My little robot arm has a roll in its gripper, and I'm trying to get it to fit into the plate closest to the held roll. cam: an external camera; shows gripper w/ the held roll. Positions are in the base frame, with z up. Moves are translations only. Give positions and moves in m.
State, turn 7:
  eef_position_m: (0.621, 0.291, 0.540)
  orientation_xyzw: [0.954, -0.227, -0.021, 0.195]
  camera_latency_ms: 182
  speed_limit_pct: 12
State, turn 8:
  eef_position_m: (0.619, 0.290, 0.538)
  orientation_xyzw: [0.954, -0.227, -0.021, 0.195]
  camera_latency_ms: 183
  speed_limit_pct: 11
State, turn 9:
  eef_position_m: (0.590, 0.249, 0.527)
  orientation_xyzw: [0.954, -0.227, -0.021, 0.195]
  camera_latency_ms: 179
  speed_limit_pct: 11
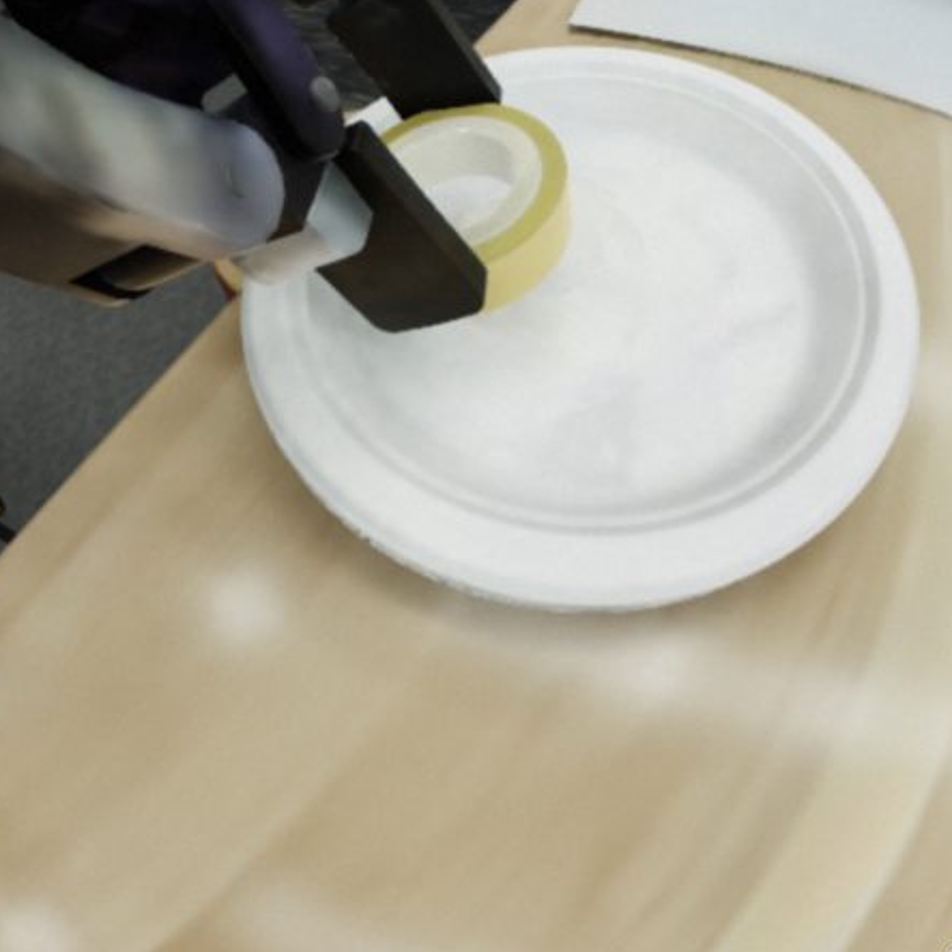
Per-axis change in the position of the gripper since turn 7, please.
(-0.031, -0.042, -0.013)

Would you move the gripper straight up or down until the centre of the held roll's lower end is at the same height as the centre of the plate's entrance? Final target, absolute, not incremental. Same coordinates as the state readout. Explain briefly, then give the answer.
Now at (0.590, 0.249, 0.527)
Move by (0.000, 0.000, -0.008)
x: 0.590 + 0.000 = 0.590
y: 0.249 + 0.000 = 0.249
z: 0.527 - 0.008 = 0.519
Final answer: (0.590, 0.249, 0.519)
